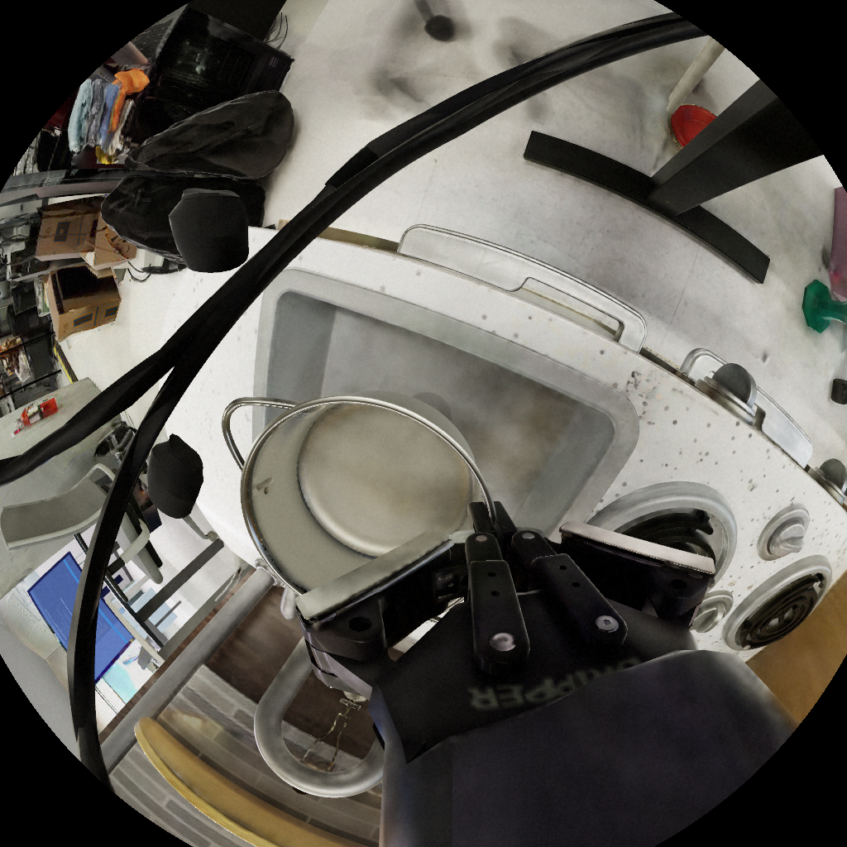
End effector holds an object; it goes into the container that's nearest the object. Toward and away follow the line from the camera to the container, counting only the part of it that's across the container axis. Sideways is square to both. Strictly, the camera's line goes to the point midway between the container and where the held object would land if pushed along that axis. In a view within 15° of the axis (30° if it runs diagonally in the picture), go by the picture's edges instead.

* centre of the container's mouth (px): x=397, y=454
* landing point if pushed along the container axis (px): x=392, y=470
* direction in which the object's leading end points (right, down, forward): [0.10, -0.24, 0.96]
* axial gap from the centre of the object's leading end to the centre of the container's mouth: 13.8 mm
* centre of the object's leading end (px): x=383, y=481
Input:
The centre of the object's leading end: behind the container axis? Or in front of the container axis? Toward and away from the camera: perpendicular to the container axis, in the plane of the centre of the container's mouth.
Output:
behind
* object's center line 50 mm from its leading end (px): x=363, y=521
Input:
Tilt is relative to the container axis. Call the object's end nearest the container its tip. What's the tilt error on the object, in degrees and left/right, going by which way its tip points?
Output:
5° left
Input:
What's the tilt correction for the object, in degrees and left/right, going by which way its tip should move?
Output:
5° right
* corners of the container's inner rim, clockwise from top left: x=277, y=286, x=623, y=423, x=503, y=590, x=263, y=469
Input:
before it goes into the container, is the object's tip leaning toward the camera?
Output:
no
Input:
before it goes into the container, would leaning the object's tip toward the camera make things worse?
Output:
no
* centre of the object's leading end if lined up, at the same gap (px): x=388, y=465
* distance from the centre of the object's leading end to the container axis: 13.1 mm
